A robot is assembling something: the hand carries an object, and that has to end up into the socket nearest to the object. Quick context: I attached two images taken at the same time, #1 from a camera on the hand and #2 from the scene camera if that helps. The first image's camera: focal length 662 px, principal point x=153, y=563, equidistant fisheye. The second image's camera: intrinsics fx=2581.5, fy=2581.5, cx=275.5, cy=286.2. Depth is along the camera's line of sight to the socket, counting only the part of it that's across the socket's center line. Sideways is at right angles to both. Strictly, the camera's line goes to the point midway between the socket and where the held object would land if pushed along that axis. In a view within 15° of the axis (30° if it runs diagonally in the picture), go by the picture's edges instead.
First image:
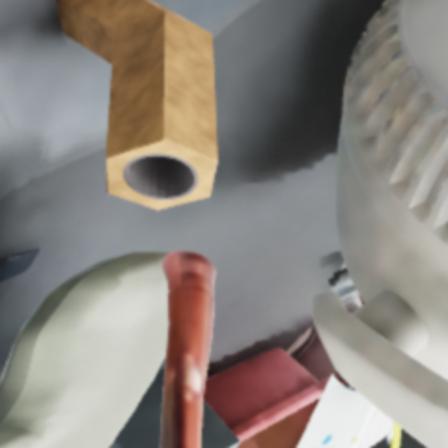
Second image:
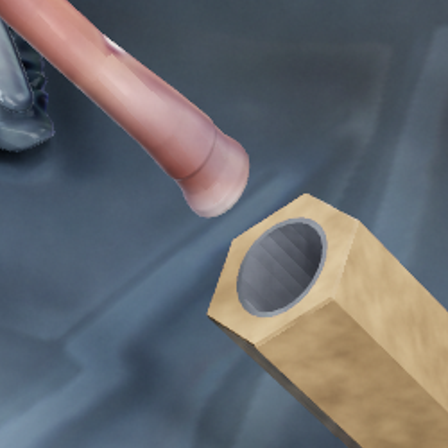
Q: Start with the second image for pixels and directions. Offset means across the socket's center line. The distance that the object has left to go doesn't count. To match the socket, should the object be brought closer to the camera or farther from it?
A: Farther
